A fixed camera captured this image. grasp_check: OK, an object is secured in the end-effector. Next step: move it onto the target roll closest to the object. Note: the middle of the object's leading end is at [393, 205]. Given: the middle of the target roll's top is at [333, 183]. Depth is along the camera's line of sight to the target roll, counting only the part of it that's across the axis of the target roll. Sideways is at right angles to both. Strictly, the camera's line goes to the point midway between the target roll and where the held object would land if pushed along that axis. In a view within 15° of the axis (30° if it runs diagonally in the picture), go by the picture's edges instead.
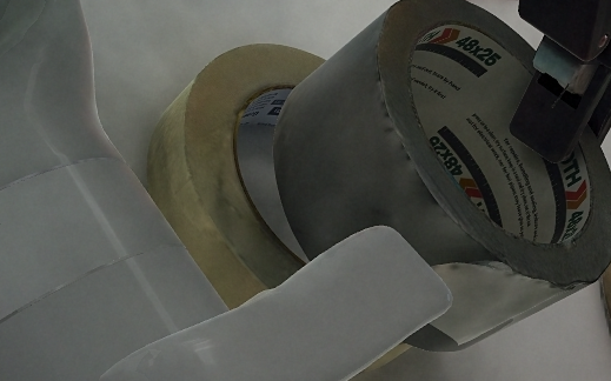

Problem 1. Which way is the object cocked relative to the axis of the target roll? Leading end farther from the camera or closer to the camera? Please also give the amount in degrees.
0 degrees
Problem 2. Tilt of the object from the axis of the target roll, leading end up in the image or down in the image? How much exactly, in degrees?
Up, 4 degrees
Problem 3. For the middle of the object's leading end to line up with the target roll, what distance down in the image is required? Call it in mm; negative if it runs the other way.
-18
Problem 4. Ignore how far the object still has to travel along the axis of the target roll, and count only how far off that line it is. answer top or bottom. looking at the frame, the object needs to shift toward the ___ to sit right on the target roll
top
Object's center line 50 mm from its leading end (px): [502, 130]
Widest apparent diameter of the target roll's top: 351 px
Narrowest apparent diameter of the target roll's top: 217 px
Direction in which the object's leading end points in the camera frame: [-0.61, 0.51, 0.61]
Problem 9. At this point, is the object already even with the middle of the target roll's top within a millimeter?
No
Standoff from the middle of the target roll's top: 12 mm
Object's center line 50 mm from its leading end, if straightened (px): [495, 122]
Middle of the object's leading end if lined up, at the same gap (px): [354, 165]
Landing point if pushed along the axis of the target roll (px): [372, 222]
